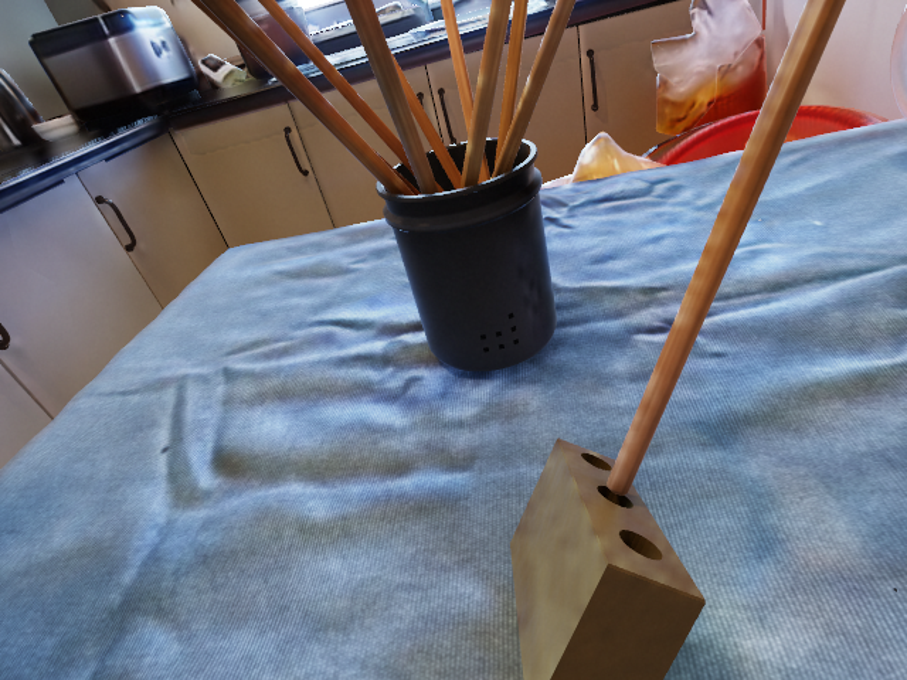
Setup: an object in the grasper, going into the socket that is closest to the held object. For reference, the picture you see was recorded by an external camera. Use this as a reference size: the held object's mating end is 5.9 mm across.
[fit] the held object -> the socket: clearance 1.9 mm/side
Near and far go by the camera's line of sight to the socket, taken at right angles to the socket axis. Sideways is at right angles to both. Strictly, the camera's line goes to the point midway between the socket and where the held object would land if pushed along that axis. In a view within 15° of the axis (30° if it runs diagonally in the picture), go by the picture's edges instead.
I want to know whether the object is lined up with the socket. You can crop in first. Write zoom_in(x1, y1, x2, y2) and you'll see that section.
zoom_in(550, 390, 700, 540)
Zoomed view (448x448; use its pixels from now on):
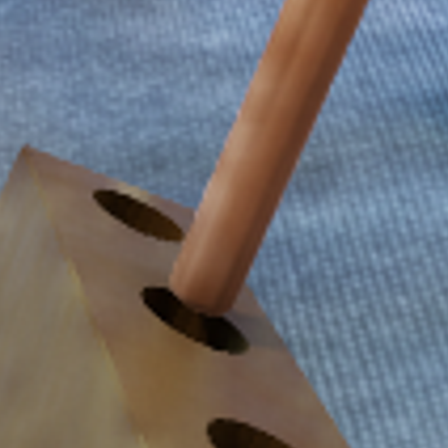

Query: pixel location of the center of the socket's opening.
[194, 319]

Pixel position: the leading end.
[196, 305]

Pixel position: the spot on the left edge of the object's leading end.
[164, 289]

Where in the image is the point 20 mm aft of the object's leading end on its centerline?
[286, 95]

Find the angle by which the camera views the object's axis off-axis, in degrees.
74 degrees

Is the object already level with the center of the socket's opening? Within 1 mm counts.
Yes

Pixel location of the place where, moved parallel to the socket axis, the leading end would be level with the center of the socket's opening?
[191, 313]

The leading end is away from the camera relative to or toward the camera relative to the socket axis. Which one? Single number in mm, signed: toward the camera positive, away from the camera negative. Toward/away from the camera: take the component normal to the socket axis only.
-1.0

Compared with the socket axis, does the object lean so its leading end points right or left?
Right

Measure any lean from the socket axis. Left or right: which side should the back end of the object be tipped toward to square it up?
Right

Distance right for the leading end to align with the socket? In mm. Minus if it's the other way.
0.4

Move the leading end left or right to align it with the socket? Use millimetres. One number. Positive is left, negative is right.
-0.4
